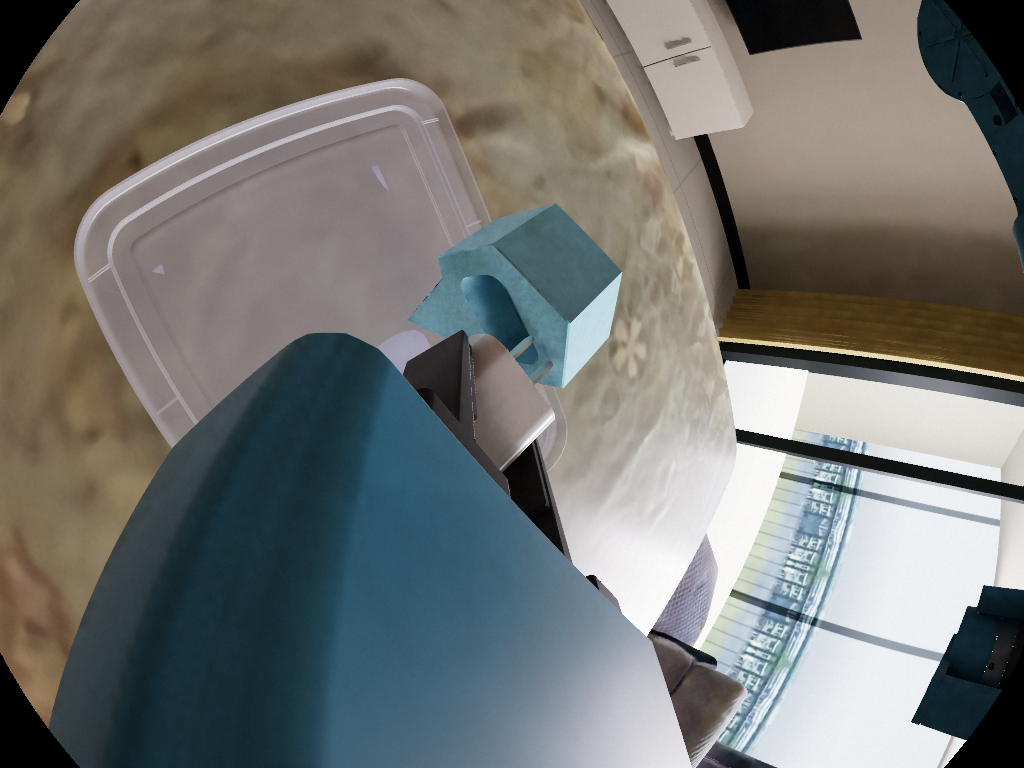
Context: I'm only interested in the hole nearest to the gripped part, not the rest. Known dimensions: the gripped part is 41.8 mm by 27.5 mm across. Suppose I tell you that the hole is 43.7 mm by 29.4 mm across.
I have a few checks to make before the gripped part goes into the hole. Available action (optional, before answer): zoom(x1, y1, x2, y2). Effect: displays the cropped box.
zoom(410, 110, 740, 440)
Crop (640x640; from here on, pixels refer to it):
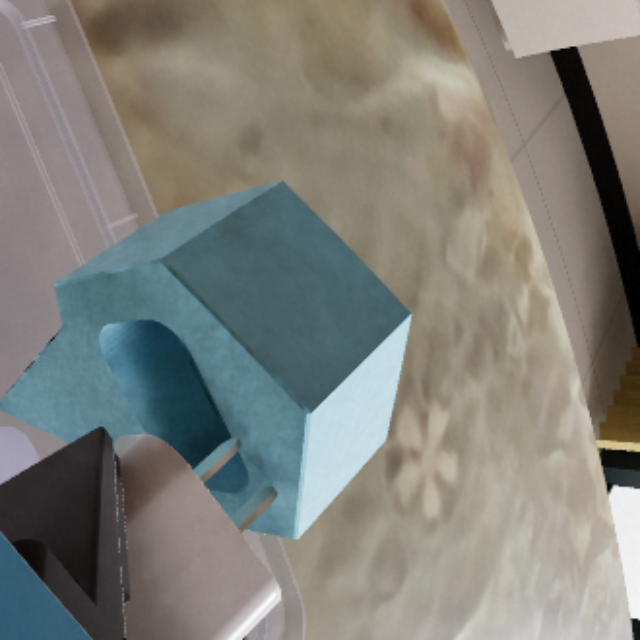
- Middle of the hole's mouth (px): (172, 410)
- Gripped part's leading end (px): (255, 464)
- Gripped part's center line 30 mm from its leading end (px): (148, 567)
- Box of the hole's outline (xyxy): [99, 320, 247, 493]
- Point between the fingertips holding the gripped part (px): (127, 566)
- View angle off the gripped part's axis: 68°
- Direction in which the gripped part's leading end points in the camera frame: [0.70, -0.67, 0.26]
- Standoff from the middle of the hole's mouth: 1 mm
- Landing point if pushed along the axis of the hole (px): (259, 460)
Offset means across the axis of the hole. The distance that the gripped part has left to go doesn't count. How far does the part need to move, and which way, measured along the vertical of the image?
20 mm toward the top
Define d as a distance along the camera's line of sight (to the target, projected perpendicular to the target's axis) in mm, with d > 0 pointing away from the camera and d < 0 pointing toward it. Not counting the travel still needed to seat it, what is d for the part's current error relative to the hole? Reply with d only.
-12
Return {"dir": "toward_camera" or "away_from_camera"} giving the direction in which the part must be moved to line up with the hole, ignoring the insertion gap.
{"dir": "away_from_camera"}
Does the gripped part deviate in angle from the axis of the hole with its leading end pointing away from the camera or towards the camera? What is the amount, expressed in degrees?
Towards, 11°
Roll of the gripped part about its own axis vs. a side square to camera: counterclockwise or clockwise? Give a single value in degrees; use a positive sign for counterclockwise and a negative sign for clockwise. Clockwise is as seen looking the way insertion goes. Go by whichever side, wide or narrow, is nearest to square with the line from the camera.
-21
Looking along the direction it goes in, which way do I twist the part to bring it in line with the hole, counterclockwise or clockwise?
Twist it 12° clockwise.
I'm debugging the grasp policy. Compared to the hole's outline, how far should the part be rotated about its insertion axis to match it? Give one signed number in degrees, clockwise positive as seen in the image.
12°
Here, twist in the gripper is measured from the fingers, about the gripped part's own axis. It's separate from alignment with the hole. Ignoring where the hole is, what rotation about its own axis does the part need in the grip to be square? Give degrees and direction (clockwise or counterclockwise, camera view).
12° clockwise
